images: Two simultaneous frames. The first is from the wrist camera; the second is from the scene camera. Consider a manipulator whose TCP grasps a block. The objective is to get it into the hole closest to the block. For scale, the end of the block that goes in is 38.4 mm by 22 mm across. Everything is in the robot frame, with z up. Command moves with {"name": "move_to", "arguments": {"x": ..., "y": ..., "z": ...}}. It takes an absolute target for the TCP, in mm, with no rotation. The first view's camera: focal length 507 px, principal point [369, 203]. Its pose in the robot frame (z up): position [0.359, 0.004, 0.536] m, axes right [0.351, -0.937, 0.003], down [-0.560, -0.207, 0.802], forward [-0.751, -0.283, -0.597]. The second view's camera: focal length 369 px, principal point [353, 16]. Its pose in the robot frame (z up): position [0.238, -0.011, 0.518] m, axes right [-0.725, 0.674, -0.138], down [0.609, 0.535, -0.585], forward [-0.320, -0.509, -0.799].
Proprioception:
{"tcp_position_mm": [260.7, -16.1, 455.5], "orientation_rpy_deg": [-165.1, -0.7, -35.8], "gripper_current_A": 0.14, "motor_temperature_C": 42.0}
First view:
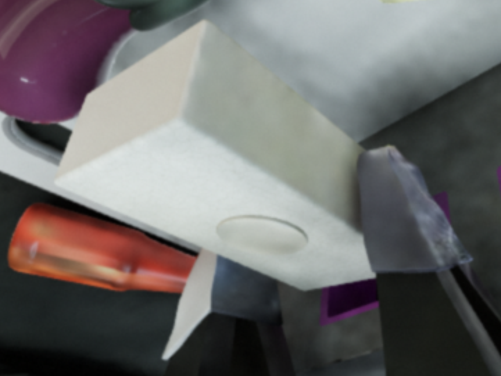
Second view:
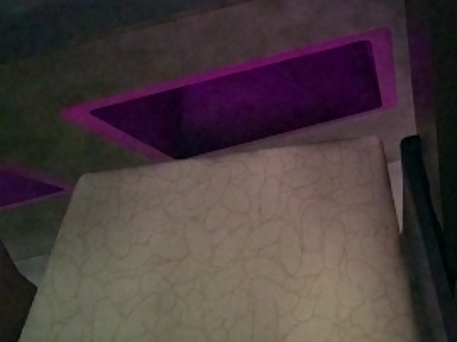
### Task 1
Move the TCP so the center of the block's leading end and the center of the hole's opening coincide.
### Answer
{"name": "move_to", "arguments": {"x": 253.6, "y": -25.4, "z": 454.7}}
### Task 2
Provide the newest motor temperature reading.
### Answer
42.0 C
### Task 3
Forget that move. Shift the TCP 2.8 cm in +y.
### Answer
{"name": "move_to", "arguments": {"x": 260.7, "y": 11.9, "z": 455.5}}
